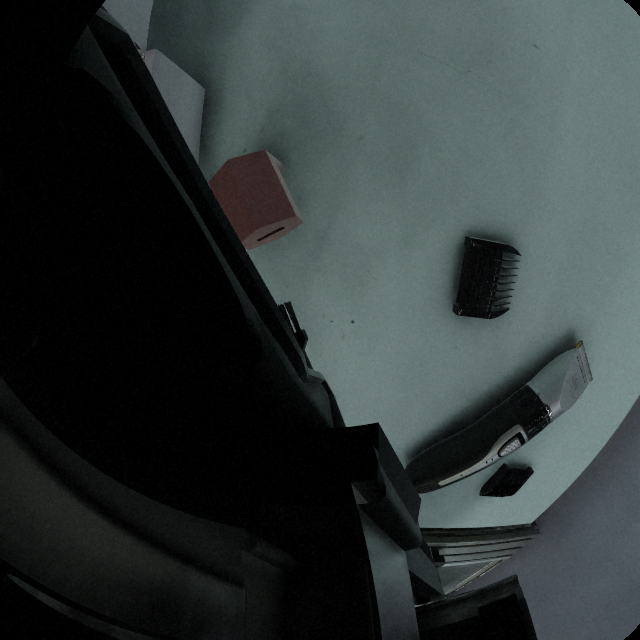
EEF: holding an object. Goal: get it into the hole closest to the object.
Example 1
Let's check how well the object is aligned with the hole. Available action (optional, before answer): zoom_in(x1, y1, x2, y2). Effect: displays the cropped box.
zoom_in(180, 200, 320, 340)
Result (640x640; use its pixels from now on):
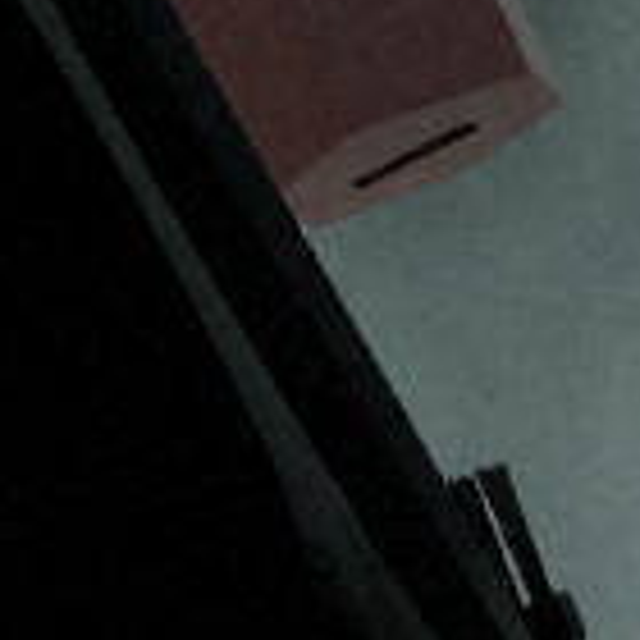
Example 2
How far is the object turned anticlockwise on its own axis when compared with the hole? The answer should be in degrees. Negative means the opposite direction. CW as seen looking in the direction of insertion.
8
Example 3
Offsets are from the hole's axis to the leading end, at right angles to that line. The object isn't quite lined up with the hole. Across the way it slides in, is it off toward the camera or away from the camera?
toward
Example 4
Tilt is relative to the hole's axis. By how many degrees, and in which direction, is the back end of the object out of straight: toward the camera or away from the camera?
5°, toward the camera
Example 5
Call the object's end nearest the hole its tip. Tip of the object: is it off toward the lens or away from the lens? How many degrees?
Away from the lens, 5°
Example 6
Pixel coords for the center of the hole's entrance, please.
(413, 156)
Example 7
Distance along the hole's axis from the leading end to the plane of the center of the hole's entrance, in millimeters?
28.4 mm
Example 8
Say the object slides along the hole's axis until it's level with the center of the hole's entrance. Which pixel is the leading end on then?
(313, 186)
